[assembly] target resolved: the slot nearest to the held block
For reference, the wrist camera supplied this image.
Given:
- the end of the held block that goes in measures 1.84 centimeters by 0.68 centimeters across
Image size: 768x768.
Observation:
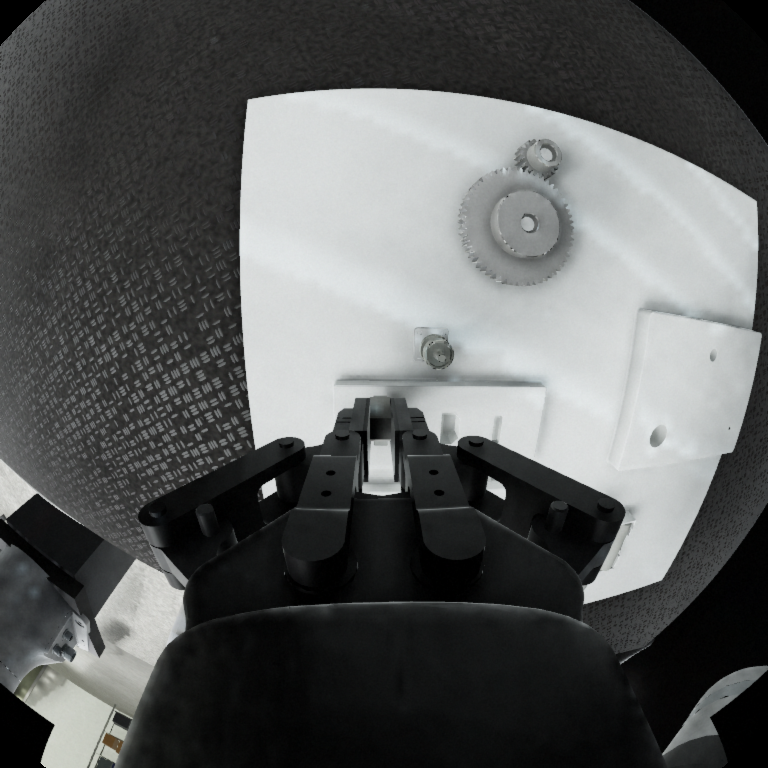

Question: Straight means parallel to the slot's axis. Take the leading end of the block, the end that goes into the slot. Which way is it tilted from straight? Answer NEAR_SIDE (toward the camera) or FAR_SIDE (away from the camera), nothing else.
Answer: FAR_SIDE
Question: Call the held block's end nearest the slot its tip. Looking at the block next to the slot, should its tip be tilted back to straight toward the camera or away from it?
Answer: Its tip should be tilted back toward the camera.
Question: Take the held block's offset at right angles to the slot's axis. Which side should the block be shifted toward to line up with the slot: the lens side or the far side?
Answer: the far side
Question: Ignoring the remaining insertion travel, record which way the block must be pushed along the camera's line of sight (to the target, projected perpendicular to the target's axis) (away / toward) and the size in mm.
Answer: Away, 12 mm
